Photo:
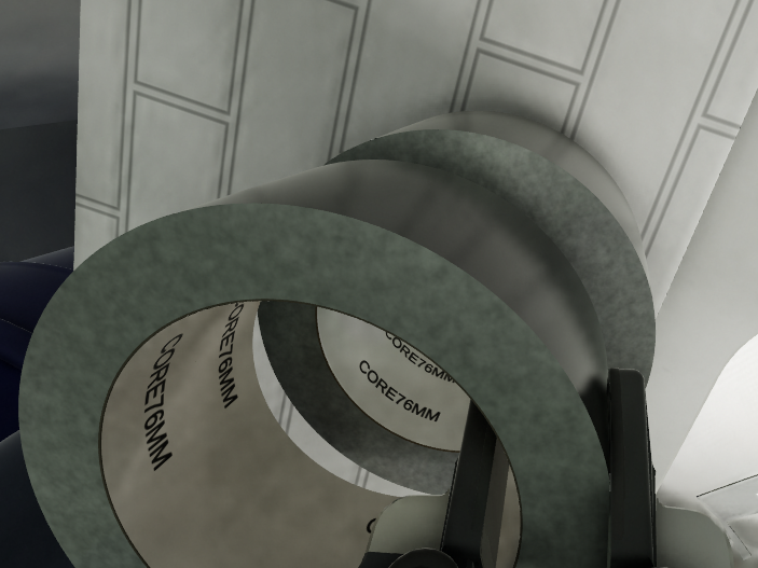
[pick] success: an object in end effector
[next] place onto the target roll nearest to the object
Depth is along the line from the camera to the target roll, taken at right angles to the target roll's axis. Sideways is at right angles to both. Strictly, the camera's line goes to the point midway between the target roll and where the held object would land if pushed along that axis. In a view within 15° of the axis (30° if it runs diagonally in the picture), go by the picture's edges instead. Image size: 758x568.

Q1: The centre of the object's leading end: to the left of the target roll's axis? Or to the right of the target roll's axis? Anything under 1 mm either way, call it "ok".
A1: Left
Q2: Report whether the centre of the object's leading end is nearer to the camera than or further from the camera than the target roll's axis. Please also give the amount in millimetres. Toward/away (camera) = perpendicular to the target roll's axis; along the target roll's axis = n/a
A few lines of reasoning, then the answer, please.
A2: Leading end at [397, 372], target roll at [449, 335]
Gap along the axis ≈ 16.4 mm
Pushed straight on, it lands at [416, 343]
Its miss has a component of 23.5 px further from the camera
Scale that way ≈ 3.09 px/mm
Offset = 23.5 / 3.09 = 7.6 mm
=> 7.6 mm further
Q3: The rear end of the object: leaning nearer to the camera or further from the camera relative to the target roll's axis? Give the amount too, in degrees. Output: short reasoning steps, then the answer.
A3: If it were straight, the object would be seen about 36° from end-on
It's seen about 34° from end-on
Its rear end leans 36 - 34 = 2° nearer to the camera, so its leading end points further from the camera
=> 2° nearer
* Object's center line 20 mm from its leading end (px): [367, 415]
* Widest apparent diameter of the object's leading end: 428 px
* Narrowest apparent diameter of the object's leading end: 366 px
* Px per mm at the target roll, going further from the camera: 3.1
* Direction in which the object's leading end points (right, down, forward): [0.11, -0.31, 0.94]
